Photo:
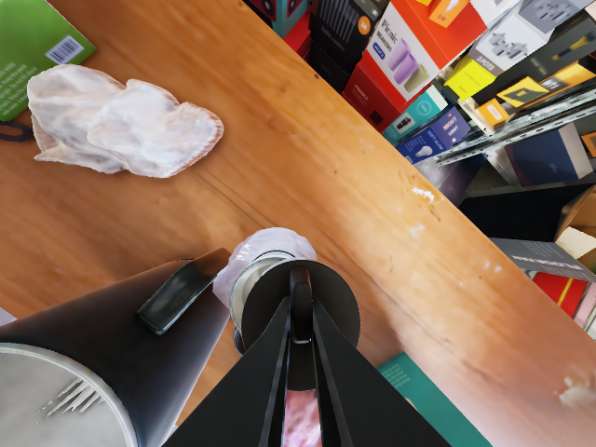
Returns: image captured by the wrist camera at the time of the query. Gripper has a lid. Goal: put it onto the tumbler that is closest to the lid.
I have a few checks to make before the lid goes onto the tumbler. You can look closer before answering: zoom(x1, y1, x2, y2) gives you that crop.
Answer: zoom(190, 170, 420, 400)
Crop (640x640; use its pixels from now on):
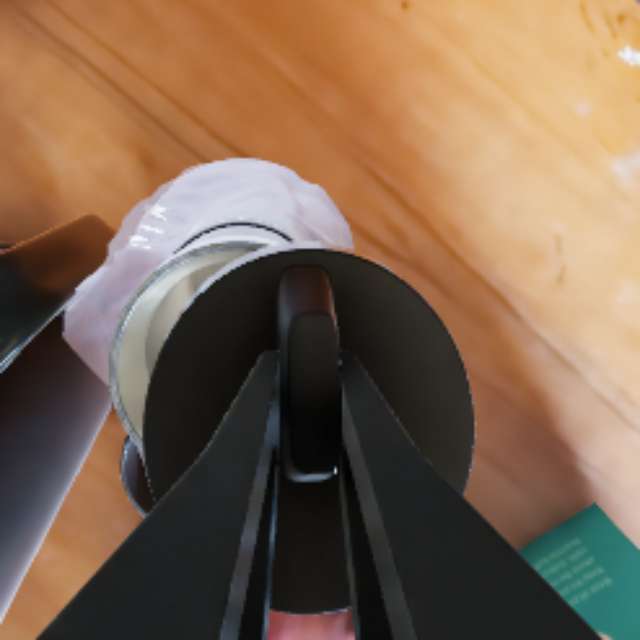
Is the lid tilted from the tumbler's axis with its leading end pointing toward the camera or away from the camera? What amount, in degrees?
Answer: 14° away
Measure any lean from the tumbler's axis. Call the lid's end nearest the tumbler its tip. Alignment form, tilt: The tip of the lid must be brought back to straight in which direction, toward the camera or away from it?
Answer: The tip must be brought back 14° toward the camera.
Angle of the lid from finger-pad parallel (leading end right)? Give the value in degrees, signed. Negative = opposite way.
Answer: -3
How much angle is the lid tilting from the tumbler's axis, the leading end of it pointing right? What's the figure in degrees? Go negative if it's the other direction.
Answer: 1
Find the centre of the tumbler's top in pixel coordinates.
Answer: [236, 365]
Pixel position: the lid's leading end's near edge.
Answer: [292, 242]
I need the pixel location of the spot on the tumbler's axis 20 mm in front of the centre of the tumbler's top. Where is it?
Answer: [233, 403]
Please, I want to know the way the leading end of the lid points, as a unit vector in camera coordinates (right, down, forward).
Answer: [-0.06, 0.23, 0.97]
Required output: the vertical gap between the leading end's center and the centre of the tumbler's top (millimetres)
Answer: 19.7
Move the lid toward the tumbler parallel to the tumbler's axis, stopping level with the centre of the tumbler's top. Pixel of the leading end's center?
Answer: [298, 361]
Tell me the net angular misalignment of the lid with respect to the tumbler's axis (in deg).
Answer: 14
